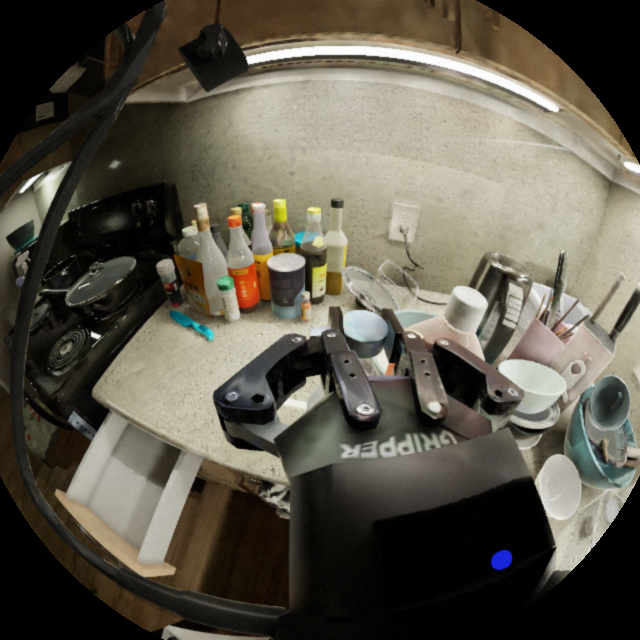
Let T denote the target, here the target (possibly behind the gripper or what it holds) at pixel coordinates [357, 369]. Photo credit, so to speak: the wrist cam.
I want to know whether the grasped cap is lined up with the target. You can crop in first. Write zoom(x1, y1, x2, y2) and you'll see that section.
zoom(320, 310, 420, 410)
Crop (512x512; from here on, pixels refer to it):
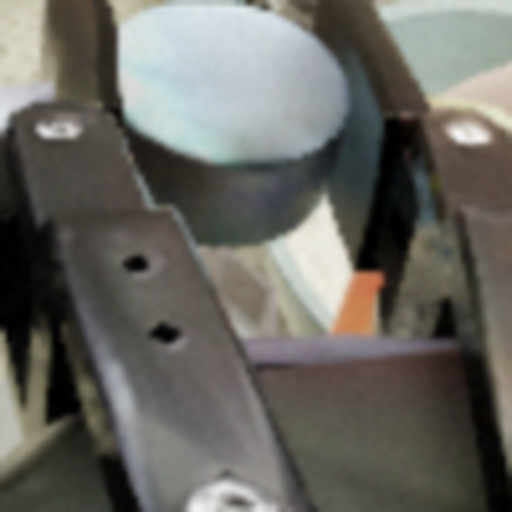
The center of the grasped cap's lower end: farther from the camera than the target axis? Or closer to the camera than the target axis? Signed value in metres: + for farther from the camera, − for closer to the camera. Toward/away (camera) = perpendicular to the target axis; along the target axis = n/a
0.0018
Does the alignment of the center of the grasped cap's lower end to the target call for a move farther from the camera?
no
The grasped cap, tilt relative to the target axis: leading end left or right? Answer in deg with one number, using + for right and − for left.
-1
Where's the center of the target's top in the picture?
[193, 306]
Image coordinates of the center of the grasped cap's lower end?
[207, 157]
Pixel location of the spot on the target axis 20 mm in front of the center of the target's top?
[214, 214]
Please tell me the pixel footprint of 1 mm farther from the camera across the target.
5.3
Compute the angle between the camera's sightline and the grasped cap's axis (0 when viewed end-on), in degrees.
47°
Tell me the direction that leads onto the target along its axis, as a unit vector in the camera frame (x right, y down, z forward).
[-0.03, 0.76, 0.65]
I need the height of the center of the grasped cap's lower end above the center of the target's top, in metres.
0.0284 m
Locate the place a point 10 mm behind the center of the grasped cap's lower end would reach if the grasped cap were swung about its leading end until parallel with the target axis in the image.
[219, 101]
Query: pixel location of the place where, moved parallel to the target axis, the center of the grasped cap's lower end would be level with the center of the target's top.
[179, 293]
